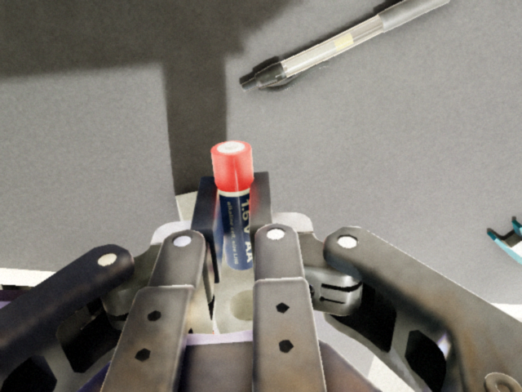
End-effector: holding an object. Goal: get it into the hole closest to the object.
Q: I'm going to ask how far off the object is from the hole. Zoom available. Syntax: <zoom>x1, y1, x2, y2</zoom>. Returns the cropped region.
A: <zoom>150, 140, 380, 370</zoom>
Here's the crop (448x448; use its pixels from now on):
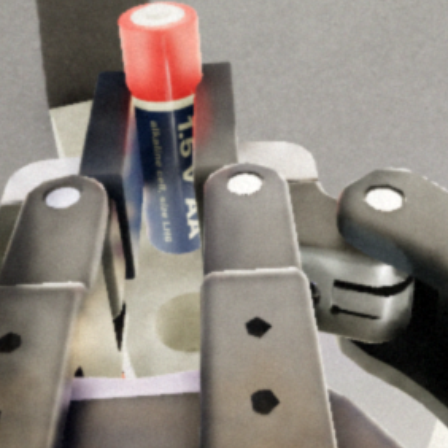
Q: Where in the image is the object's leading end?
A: (180, 234)
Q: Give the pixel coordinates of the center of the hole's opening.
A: (192, 321)
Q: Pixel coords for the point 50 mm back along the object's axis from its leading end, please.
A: (157, 12)
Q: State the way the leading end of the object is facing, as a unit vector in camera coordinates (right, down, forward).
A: [0.06, 0.87, 0.49]
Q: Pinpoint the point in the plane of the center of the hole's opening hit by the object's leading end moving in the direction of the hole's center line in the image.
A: (190, 327)
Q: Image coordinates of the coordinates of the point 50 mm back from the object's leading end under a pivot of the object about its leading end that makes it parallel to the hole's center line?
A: (158, 15)
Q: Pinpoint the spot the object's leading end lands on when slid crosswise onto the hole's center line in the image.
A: (183, 228)
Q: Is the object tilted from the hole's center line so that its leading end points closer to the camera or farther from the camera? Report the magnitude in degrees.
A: closer, 1.4°
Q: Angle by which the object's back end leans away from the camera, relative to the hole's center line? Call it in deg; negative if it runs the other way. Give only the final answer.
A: 1.4
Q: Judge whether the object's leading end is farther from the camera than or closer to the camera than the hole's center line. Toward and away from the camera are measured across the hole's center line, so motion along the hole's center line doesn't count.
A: closer
